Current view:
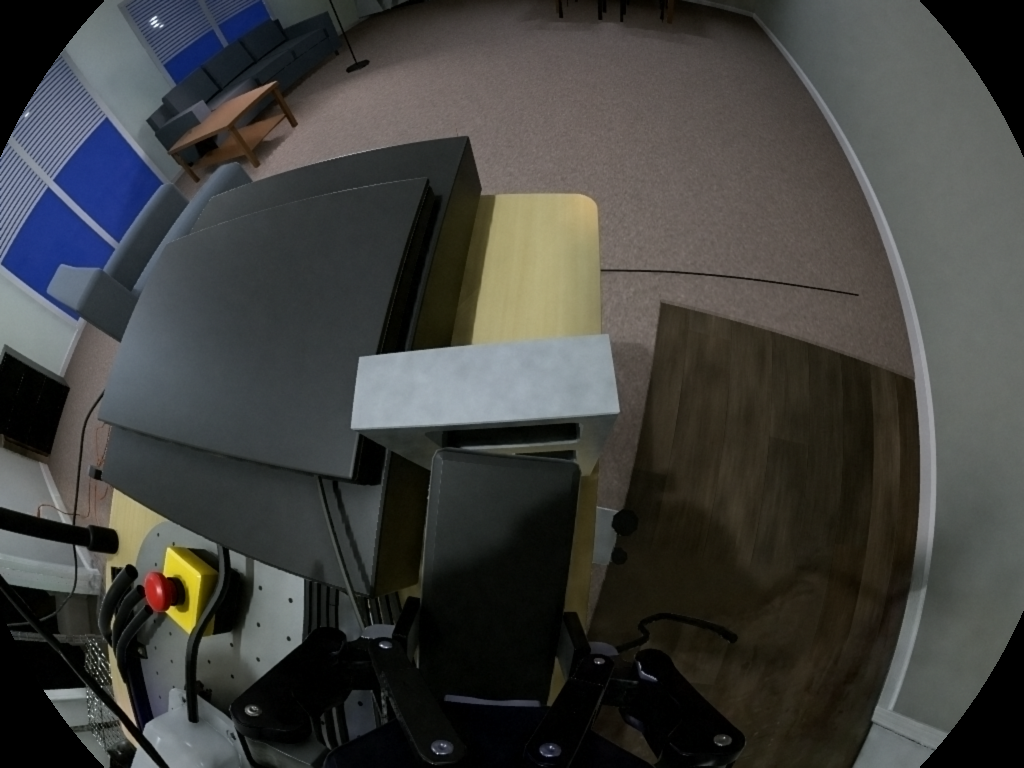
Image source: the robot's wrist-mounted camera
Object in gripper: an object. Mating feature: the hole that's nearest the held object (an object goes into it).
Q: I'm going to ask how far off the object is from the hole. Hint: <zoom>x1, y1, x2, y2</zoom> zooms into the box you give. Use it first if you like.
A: <zoom>230, 258, 740, 768</zoom>
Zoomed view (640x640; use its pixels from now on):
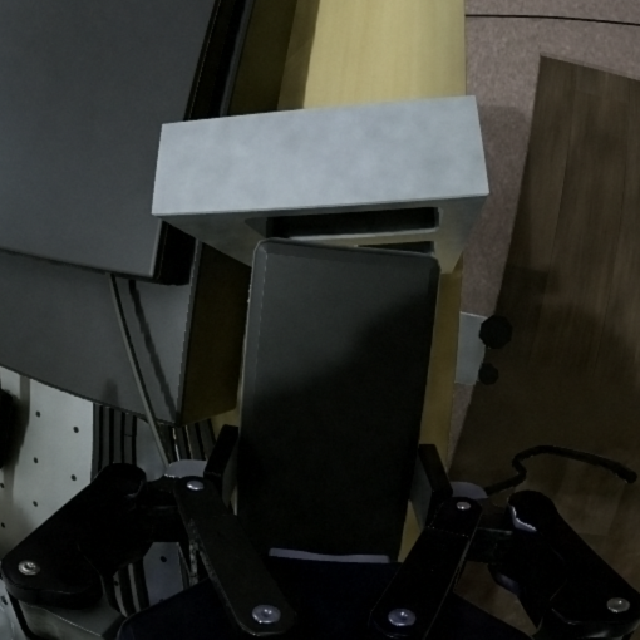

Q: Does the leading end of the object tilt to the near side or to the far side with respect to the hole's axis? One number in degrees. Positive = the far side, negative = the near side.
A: -13

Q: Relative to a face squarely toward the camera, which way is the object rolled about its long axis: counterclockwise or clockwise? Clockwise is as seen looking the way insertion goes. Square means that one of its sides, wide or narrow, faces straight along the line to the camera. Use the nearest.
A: Clockwise

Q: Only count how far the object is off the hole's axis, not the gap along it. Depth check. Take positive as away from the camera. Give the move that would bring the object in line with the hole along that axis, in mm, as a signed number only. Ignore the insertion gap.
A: -3.1

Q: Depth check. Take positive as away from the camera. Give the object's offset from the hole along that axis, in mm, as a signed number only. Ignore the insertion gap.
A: +3.1

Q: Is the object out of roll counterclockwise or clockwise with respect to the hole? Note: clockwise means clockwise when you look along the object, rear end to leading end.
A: Clockwise

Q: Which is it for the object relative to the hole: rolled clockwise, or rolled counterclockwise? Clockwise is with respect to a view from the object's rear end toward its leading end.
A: Clockwise

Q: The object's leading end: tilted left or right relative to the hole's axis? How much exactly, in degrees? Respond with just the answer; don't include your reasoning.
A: Right, 8 deg

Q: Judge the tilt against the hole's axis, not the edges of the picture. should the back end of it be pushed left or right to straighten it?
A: right
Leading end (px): (348, 246)
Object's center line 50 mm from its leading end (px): (334, 377)
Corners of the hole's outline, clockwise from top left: (238, 218), (444, 205), (439, 232), (270, 241)
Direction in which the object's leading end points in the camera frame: [0.10, -0.98, 0.16]
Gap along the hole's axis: 6.6 mm
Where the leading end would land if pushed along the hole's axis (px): (347, 228)
